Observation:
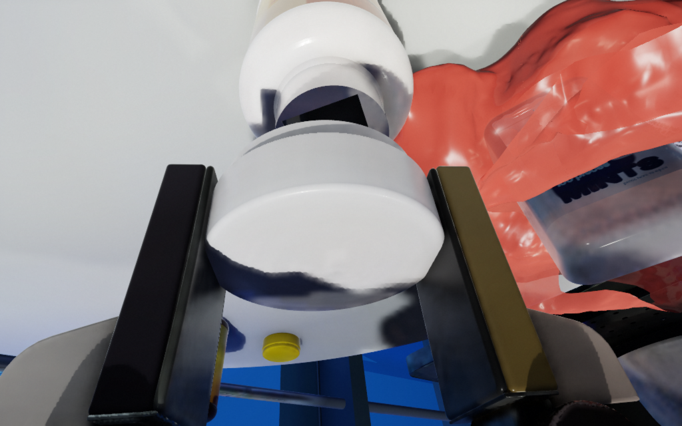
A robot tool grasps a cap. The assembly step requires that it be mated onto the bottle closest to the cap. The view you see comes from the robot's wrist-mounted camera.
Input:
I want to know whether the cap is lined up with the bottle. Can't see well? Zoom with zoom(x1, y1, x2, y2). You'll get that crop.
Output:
zoom(120, 0, 520, 400)
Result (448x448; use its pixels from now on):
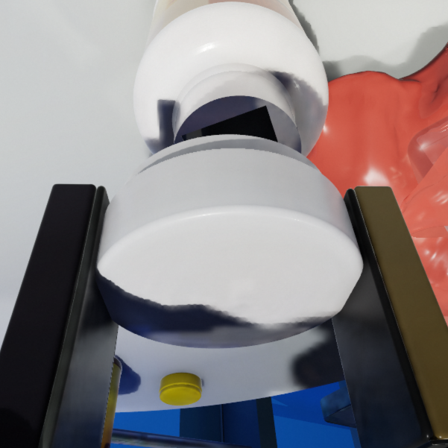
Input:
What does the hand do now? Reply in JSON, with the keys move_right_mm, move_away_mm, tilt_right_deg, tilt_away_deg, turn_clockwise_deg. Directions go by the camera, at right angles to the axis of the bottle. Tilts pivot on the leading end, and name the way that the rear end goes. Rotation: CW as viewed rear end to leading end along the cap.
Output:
{"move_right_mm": 3.5, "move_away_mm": 9.3, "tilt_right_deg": 0, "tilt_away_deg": -7, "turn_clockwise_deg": 0}
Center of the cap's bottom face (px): (226, 219)
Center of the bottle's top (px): (238, 156)
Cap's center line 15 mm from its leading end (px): (231, 294)
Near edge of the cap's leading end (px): (215, 135)
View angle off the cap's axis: 49.8 deg
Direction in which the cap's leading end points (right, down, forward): [-0.08, -0.79, 0.60]
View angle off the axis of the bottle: 33.8 deg
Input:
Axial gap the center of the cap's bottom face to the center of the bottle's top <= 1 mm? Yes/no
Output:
No
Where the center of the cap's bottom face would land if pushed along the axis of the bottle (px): (220, 124)
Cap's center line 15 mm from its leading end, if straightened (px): (231, 287)
